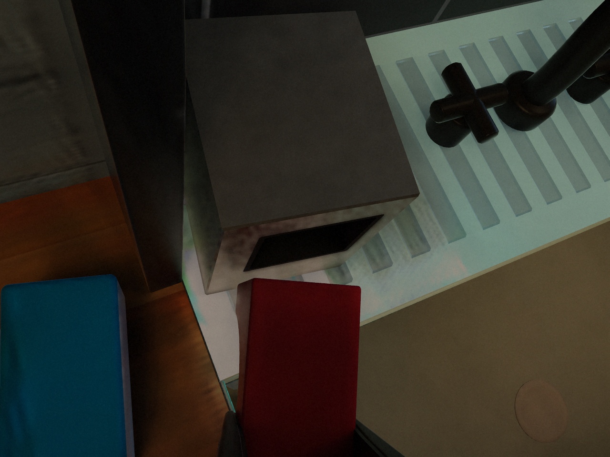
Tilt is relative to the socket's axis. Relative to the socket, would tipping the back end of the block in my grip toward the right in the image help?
Yes
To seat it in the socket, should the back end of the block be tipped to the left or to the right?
right
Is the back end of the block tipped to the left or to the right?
left
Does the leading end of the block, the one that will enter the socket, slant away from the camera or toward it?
toward
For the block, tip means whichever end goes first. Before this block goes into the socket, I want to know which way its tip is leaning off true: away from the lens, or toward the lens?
Toward the lens
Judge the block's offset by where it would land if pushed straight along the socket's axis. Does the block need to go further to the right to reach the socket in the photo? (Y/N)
Y
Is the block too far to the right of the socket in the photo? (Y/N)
N
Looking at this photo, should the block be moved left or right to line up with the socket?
It should be moved right.
